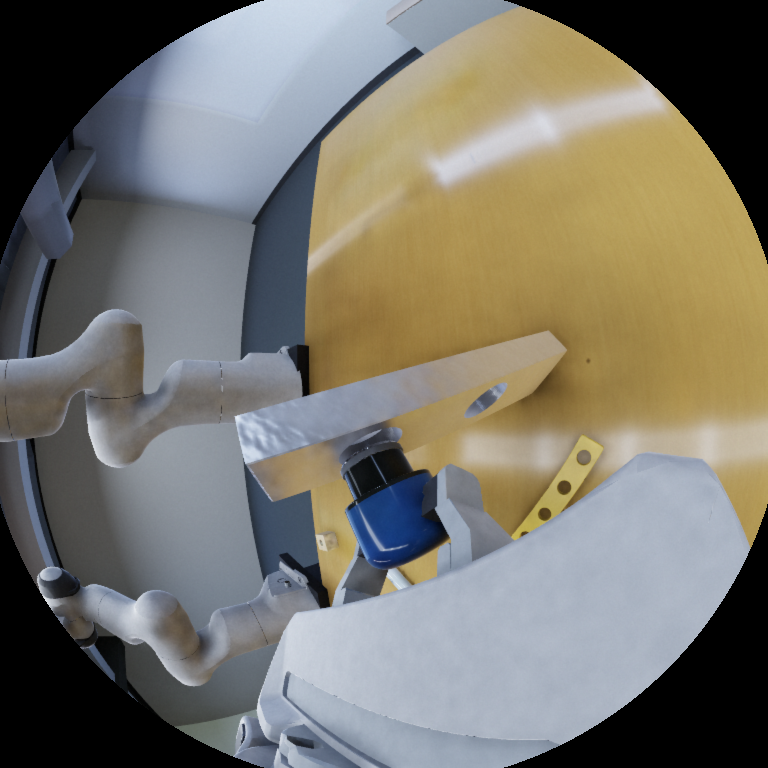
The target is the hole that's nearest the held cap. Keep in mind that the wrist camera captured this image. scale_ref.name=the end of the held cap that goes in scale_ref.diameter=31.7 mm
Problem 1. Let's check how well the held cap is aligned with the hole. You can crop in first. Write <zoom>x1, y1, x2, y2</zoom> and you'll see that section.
<zoom>250, 410, 460, 620</zoom>
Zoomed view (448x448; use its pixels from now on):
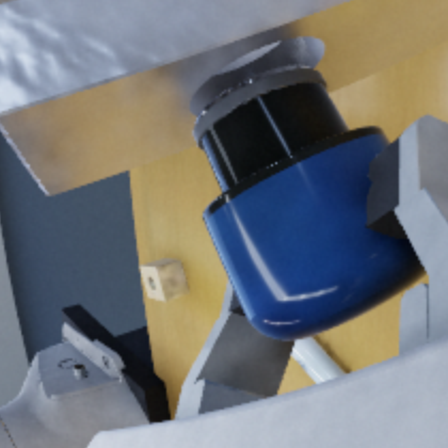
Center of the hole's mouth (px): [258, 80]
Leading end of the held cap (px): [255, 100]
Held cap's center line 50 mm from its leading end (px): [361, 302]
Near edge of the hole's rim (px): [246, 54]
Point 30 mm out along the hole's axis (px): [323, 201]
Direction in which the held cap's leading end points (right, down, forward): [-0.44, -0.73, 0.52]
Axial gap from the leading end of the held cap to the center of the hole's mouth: 2 mm
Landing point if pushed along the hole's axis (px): [251, 92]
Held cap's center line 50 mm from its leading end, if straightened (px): [363, 300]

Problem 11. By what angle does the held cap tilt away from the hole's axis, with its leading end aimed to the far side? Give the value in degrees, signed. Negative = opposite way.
1

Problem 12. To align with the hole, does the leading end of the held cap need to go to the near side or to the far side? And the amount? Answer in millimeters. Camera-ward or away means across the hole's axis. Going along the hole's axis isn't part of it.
Near side, 5 mm

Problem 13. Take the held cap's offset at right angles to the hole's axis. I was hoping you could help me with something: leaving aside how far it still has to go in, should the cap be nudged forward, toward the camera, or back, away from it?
forward
